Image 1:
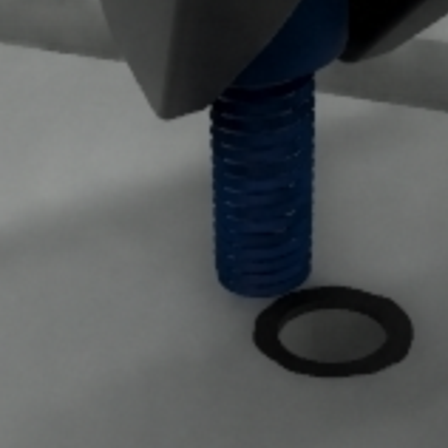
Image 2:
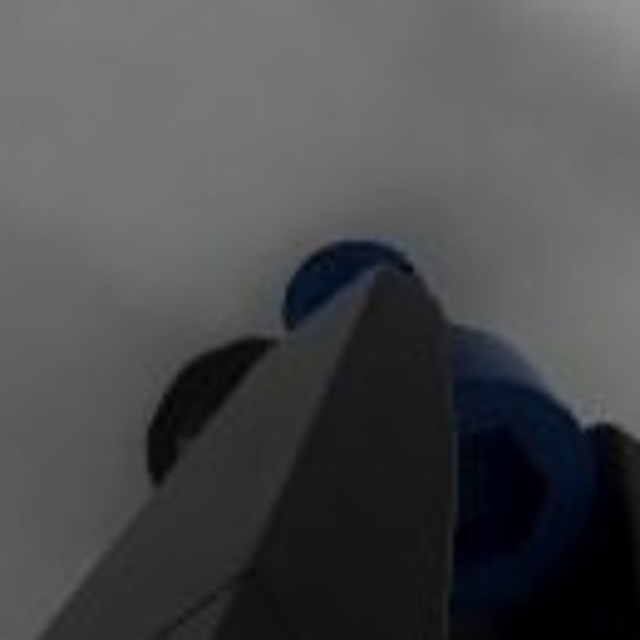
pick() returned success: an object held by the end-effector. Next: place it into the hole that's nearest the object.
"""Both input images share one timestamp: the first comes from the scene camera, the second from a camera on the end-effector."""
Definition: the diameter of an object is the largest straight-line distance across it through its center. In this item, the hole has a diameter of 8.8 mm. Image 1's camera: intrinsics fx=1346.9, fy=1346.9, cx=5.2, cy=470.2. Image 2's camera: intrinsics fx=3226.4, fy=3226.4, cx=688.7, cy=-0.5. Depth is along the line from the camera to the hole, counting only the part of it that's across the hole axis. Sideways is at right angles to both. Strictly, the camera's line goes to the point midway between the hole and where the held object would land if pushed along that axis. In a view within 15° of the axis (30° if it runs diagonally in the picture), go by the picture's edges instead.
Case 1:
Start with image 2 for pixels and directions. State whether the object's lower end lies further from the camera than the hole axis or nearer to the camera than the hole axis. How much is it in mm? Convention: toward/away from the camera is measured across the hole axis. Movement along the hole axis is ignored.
4.8 mm nearer
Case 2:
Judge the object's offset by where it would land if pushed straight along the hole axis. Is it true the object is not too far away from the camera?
Yes
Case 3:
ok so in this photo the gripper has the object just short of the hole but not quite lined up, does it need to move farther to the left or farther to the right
farther to the left
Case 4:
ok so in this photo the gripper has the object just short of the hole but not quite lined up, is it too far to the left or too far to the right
too far to the right
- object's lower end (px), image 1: [262, 271]
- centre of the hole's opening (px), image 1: [332, 330]
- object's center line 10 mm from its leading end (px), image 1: [261, 168]
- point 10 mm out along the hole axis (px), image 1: [335, 224]
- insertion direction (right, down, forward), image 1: [0.14, 0.75, 0.65]
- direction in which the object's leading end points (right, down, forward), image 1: [0.13, 0.75, 0.64]
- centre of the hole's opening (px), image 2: [253, 440]
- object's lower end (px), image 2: [351, 302]
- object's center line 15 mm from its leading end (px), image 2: [414, 398]
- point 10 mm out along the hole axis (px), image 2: [288, 509]
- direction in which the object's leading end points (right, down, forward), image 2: [-0.32, -0.26, 0.91]
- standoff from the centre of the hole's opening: 0.5 mm
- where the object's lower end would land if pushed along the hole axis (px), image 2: [349, 299]
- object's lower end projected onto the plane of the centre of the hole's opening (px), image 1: [262, 276]
